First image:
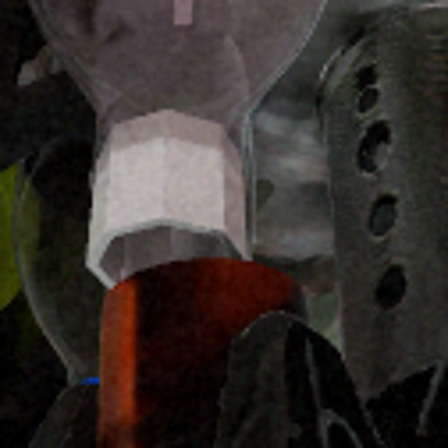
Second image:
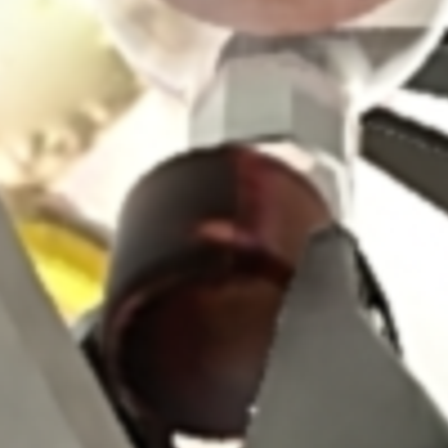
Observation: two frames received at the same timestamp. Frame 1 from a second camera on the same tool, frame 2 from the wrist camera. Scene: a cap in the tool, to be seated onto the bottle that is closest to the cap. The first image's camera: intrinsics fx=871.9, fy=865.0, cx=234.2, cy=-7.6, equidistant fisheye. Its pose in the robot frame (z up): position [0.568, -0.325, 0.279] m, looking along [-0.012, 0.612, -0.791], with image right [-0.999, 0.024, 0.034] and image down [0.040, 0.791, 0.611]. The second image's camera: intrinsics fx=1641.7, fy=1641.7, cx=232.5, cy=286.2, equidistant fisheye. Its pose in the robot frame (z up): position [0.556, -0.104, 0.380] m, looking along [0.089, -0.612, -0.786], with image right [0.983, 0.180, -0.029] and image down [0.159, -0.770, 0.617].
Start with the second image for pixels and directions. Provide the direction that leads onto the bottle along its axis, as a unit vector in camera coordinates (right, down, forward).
[0.03, -0.62, 0.79]

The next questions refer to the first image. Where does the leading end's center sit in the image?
(205, 312)

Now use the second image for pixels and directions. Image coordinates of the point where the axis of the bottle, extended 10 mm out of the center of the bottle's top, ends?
(268, 251)

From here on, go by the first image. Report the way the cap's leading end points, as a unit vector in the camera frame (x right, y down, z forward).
[-0.06, -0.64, 0.77]

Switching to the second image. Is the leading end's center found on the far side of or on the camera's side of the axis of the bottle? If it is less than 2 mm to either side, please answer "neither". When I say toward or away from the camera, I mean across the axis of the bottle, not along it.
neither

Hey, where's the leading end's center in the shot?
(225, 240)

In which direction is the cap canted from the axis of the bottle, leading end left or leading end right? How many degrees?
Right, 1°

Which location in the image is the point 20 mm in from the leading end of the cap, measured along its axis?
(216, 339)

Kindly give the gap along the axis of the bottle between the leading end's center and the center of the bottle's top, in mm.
8.4 mm

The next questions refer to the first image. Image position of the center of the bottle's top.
(167, 265)

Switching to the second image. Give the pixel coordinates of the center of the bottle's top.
(269, 204)

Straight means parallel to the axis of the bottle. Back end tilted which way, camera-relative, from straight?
Toward the camera.

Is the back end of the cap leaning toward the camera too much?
Yes

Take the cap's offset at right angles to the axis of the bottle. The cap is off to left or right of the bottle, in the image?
Left

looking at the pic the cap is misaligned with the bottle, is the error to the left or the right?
to the left

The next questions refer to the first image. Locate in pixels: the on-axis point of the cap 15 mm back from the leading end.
(210, 413)

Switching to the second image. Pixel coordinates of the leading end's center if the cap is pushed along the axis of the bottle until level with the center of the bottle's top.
(227, 201)

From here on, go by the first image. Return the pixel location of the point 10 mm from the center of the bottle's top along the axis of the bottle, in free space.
(166, 325)

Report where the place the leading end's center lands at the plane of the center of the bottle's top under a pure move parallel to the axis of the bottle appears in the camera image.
(204, 262)

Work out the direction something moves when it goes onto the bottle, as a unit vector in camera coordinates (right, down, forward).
[-0.03, -0.61, 0.79]
